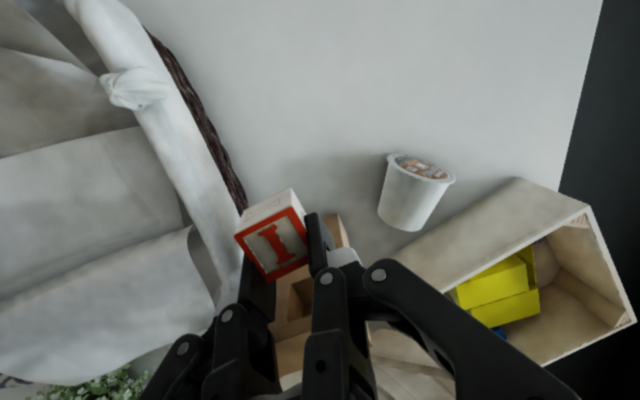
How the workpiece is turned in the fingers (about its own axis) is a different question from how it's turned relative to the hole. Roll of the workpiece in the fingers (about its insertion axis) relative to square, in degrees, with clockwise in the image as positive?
-7°
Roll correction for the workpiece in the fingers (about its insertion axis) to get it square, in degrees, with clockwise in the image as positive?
7°
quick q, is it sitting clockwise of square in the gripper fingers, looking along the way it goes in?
no
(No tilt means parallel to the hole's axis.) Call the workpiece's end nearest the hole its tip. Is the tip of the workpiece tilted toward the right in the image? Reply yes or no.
yes
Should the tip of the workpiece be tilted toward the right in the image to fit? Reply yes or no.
no
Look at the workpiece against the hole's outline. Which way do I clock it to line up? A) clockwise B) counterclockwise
A
